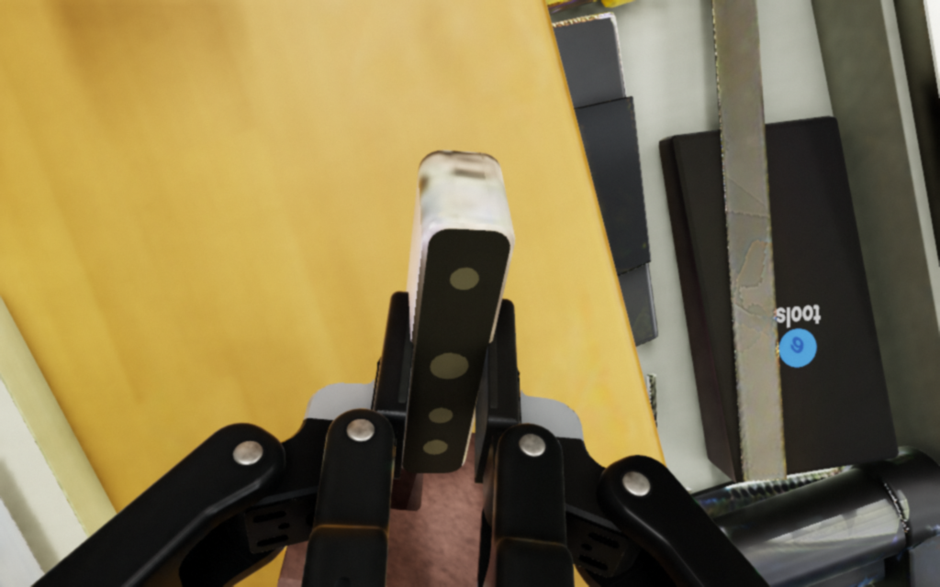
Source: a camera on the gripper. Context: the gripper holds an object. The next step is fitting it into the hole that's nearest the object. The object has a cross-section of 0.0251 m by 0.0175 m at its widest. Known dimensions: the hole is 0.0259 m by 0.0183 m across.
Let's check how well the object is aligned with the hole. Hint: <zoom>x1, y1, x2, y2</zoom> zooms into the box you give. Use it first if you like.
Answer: <zoom>70, 37, 620, 587</zoom>
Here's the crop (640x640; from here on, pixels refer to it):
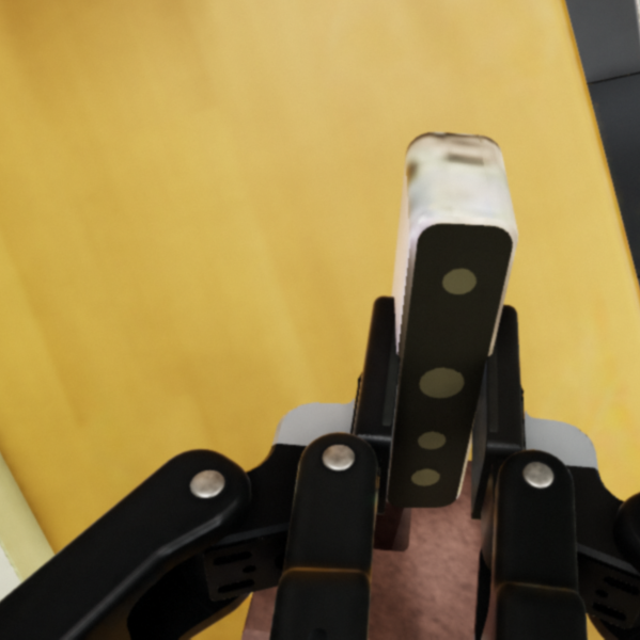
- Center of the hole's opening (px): (374, 504)
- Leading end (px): (417, 463)
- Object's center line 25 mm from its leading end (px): (428, 394)
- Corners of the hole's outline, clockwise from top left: (344, 459), (414, 471), (408, 554), (329, 541)
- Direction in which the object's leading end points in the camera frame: [-0.13, 0.73, 0.67]
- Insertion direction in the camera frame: [-0.23, 0.80, 0.55]
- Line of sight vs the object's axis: 35.8°

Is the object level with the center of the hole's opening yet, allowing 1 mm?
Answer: No
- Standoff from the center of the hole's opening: 16.9 mm
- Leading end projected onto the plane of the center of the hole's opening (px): (403, 511)
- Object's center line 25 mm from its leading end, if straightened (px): (440, 383)

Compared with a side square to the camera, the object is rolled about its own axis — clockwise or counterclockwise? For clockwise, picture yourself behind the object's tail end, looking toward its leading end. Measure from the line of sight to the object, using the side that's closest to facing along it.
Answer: Counterclockwise

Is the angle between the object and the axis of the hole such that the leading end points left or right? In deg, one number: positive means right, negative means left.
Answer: 4.6

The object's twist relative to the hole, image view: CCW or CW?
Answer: CCW

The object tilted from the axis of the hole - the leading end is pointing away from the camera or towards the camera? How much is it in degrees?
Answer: 9.0° away

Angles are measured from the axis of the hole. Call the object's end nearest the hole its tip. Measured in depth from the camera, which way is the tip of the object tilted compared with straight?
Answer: Away from the camera
